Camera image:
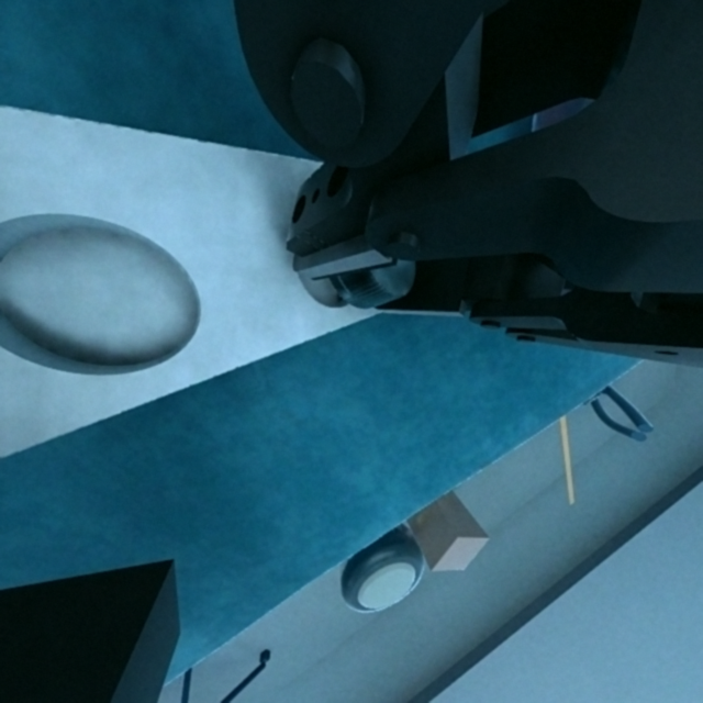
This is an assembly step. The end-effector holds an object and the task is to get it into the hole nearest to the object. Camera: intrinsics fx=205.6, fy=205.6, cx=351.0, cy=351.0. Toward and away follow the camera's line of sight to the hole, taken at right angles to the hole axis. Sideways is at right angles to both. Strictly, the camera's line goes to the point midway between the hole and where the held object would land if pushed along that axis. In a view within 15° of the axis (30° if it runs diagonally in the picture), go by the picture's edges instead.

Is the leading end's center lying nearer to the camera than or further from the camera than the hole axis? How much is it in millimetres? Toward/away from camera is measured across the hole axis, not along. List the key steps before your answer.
Leading end at (356, 267), hole at (335, 264)
Gap along the axis ≈ 6.3 mm
Pushed straight in, it lands at (346, 269)
Its miss has a component of 9.8 px further from the camera
Scale that way ≈ 2.05 px/mm
Offset = 9.8 / 2.05 = 4.8 mm
Answer: 4.8 mm further
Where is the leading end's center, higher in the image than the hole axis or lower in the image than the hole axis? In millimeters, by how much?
2.9 mm lower
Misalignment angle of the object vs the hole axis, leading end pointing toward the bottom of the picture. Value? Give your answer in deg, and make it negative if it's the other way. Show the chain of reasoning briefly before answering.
Leading end at (356, 267)
10 mm back along its center line: (378, 256)
If it were straight, that would be at (376, 262)
The difference has a component of 6.3 px toward the top of the picture
At about 3.24 px/mm, that's 6.3 / 3.24 = 1.9 mm
Its rear end leans asin(1.9 / 10) = 11° that way, so its leading end points toward the bottom of the picture
Answer: +11
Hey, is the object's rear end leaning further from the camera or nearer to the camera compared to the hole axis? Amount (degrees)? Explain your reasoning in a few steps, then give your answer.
Leading end at (356, 267)
10 mm back along its center line: (378, 256)
If it were straight, that would be at (376, 262)
The difference has a component of 3.2 px further from the camera
At about 2.07 px/mm, that's 3.2 / 2.07 = 1.5 mm
Its rear end leans asin(1.5 / 10) = 9° that way, so its leading end points nearer to the camera
Answer: 9° further
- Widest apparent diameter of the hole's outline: 94 px
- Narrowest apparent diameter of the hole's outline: 69 px
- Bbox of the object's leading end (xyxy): [322, 222, 383, 309]
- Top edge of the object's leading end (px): (340, 222)
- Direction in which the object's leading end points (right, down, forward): [-0.69, 0.09, 0.72]
